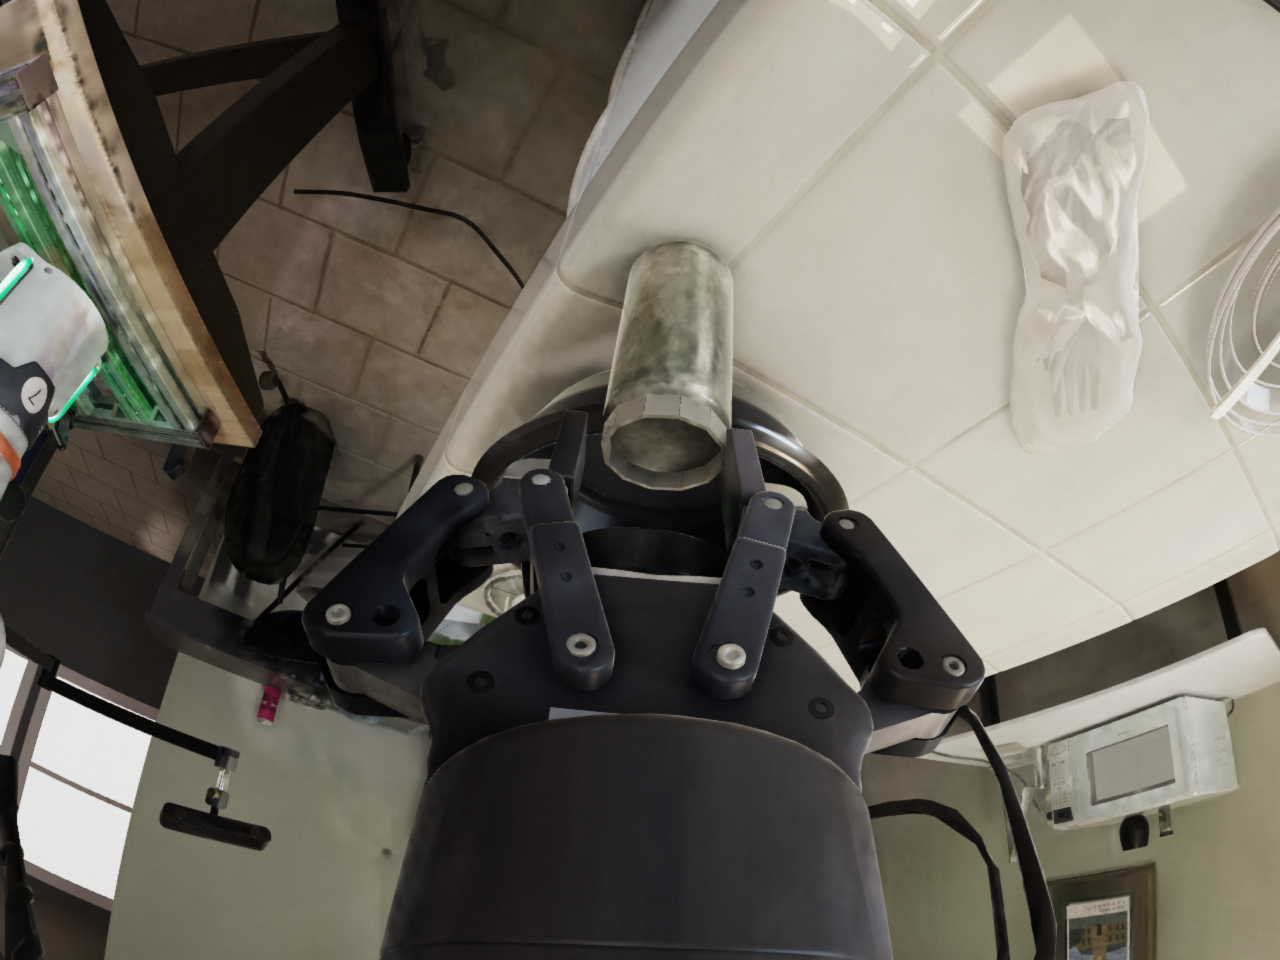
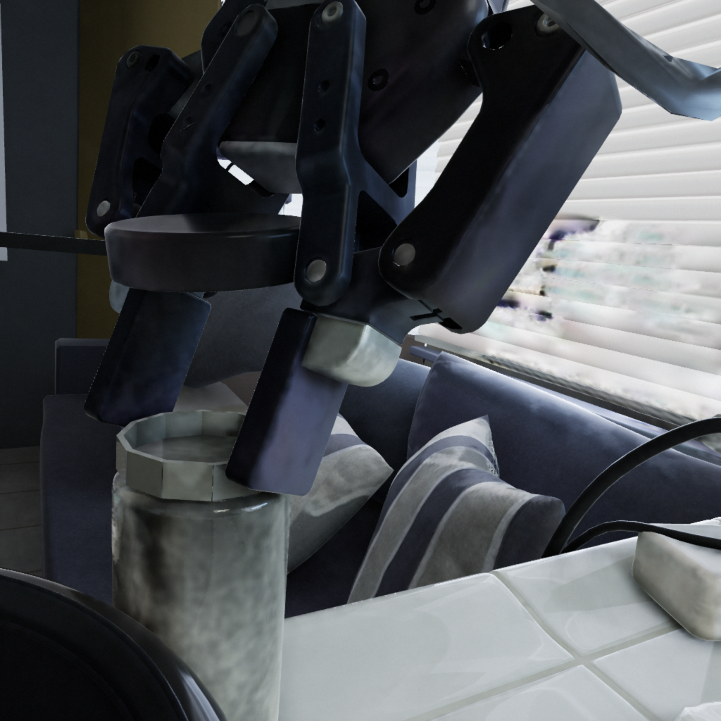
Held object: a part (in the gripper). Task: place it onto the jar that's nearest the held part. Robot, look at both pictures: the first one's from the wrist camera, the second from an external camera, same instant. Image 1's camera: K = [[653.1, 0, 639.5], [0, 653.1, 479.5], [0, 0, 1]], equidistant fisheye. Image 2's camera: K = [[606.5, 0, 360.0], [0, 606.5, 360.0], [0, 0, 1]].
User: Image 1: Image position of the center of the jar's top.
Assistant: (663, 455)
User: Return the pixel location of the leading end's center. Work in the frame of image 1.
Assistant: (647, 558)
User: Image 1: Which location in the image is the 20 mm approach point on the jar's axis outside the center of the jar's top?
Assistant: (658, 510)
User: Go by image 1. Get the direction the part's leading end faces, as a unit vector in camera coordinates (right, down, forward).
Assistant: [0.10, -0.89, 0.43]
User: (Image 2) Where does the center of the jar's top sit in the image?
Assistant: (206, 433)
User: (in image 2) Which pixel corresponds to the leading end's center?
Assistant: (217, 271)
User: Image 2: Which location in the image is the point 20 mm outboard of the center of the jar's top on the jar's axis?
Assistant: (209, 349)
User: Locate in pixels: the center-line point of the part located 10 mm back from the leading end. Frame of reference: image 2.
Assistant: (214, 226)
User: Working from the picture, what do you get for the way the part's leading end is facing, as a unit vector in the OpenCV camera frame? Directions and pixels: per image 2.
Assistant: [0.00, 0.95, 0.32]
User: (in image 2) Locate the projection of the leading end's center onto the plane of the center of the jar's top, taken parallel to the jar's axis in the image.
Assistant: (211, 429)
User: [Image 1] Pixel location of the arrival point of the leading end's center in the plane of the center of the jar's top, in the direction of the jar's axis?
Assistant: (659, 449)
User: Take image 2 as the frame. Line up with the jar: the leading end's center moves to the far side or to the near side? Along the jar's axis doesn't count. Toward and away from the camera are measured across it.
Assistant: Near side
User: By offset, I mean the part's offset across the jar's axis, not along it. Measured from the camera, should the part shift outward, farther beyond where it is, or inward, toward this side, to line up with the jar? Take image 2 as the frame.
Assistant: Inward
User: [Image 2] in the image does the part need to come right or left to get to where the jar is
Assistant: left
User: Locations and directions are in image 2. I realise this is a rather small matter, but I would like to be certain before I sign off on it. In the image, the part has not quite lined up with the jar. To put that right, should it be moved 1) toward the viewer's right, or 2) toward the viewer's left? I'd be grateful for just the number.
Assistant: 2
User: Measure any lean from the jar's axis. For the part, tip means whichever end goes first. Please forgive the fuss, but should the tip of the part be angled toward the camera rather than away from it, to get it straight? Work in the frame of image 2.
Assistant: Yes
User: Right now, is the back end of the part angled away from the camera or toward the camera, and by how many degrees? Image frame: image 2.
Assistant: Toward the camera, 6 degrees
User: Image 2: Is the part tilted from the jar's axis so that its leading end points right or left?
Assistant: Right
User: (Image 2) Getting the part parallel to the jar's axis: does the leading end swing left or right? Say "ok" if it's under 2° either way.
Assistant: Left
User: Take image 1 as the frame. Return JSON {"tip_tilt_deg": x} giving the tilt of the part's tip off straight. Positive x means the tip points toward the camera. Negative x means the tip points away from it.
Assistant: {"tip_tilt_deg": 9}
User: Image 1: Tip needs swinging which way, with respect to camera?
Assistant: Away from the camera.
